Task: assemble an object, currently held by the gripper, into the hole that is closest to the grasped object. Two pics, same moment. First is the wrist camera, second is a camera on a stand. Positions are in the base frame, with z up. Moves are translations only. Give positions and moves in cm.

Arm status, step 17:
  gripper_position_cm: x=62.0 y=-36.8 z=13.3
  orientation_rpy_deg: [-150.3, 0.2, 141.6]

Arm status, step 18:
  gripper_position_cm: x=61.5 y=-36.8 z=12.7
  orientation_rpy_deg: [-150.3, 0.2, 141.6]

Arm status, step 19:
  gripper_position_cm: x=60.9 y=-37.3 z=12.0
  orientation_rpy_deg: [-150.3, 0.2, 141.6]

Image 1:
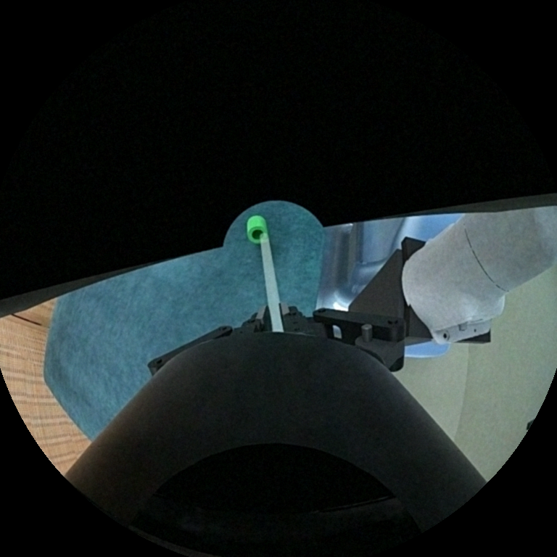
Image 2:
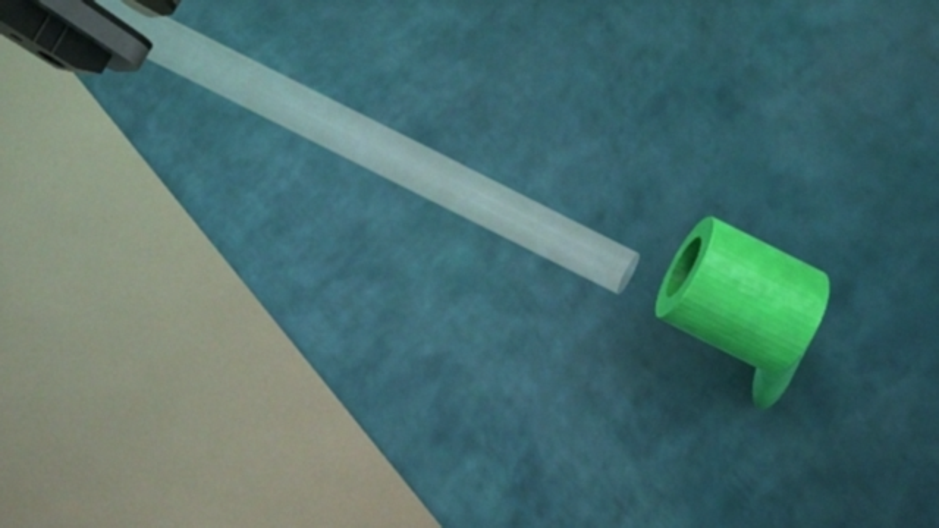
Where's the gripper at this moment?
x=60.9 y=-37.3 z=12.0

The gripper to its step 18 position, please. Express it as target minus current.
x=0.6 y=0.5 z=0.7

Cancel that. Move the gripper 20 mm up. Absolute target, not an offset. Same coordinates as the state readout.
x=60.9 y=-37.3 z=14.0
